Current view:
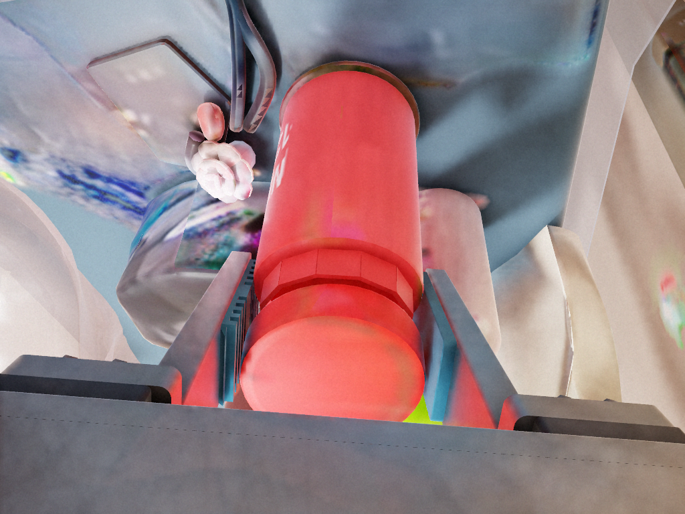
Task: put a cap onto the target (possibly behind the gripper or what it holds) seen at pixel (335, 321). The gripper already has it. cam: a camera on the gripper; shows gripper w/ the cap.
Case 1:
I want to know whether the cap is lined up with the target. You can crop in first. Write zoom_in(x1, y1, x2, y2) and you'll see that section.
zoom_in(170, 180, 480, 490)
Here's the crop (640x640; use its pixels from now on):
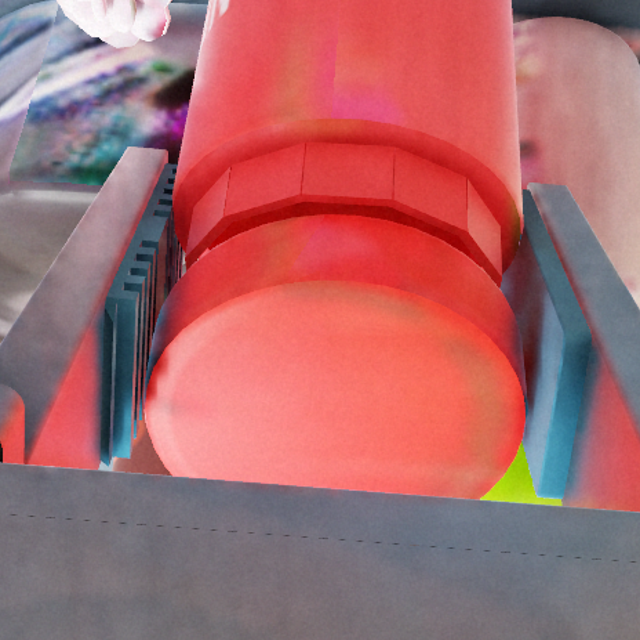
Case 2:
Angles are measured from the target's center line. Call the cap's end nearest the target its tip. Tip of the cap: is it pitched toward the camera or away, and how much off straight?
Away, 15°
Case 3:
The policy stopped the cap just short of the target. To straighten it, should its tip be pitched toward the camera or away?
Its tip should be pitched toward the camera.
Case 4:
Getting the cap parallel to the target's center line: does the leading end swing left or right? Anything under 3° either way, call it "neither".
neither
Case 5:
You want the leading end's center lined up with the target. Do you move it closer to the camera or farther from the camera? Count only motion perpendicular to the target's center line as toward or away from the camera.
closer
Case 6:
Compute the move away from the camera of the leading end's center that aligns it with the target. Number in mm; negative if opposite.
-5.0
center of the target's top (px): [342, 291]
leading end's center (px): [337, 355]
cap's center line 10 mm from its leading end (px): [335, 413]
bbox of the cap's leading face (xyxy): [156, 210, 521, 475]
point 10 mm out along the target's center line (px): [337, 359]
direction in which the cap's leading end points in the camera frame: [0.02, -0.58, 0.82]
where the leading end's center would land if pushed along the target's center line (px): [340, 312]
